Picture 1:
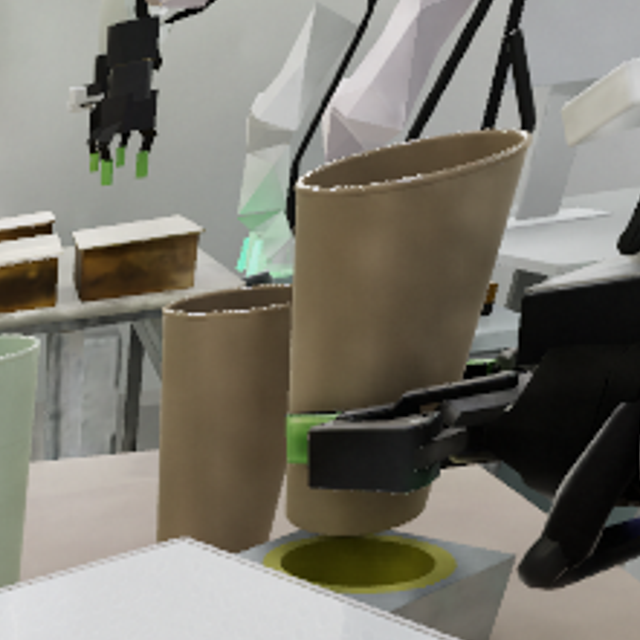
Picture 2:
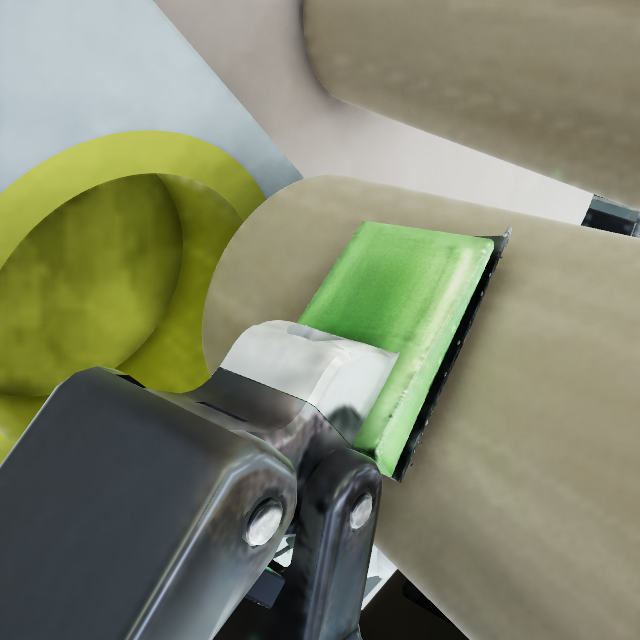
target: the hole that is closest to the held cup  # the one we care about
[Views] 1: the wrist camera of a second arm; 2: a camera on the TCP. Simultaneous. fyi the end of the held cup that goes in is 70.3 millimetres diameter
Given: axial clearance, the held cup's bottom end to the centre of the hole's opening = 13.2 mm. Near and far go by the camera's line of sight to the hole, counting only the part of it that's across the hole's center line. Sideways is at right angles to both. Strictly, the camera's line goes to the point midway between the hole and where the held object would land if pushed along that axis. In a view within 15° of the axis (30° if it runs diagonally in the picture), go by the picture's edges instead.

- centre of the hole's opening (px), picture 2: (141, 327)
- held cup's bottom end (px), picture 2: (306, 299)
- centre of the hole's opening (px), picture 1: (355, 561)
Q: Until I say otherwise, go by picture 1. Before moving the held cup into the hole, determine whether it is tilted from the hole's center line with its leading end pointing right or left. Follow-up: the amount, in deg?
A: right, 3 degrees
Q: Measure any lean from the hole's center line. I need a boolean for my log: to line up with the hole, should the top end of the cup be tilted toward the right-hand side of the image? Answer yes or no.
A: yes
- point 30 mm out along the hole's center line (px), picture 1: (368, 503)
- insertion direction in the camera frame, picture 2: [-0.73, -0.40, 0.55]
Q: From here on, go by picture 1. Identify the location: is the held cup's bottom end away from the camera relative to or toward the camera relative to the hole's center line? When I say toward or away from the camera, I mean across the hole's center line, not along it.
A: away
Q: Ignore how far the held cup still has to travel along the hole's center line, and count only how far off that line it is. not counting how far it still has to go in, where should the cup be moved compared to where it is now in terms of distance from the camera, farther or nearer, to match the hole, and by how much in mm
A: nearer, 40 mm
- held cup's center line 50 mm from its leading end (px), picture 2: (462, 382)
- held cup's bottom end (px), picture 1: (353, 511)
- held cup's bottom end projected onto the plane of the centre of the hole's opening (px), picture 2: (271, 280)
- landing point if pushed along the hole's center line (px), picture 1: (347, 535)
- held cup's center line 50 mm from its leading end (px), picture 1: (367, 416)
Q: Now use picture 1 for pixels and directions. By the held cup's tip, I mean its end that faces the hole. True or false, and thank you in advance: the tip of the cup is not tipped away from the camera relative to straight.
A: False
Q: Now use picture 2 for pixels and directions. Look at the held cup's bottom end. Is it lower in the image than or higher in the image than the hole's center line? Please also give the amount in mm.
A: higher, 27 mm
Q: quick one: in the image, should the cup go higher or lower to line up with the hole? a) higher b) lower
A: b
